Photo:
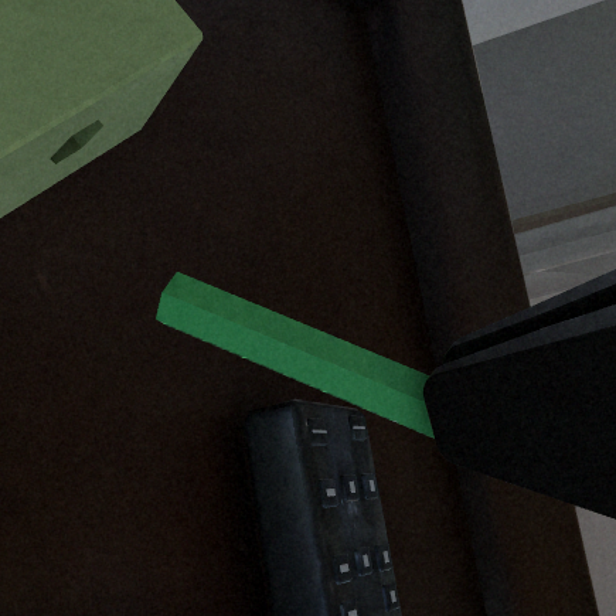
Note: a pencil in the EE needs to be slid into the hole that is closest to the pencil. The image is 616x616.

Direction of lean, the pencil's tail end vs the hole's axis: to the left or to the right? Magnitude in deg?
Right, 26°
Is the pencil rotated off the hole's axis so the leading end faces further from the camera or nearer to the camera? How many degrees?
Further, 17°
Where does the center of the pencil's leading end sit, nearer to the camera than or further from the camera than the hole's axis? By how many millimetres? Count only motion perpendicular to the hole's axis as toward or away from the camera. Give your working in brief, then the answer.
Leading end at (169, 297), hole at (77, 142)
Gap along the axis ≈ 20.8 mm
Pushed straight in, it lands at (66, 175)
Its miss has a component of 19.2 px further from the camera
Scale that way ≈ 1.67 px/mm
Offset = 19.2 / 1.67 = 11.5 mm
Answer: Further, 11.5 mm
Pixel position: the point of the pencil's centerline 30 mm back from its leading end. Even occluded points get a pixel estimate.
(379, 385)
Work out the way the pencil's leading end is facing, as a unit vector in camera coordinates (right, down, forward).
[-0.91, -0.37, 0.19]
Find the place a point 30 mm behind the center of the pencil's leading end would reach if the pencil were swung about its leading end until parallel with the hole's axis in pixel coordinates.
(317, 472)
